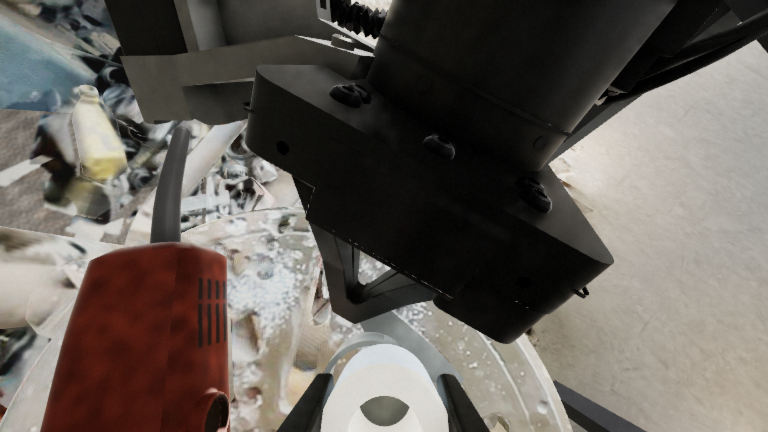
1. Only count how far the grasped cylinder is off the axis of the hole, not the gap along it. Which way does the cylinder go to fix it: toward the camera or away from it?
Away from the camera, 3.4 mm.

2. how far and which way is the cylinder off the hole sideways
5.9 mm right
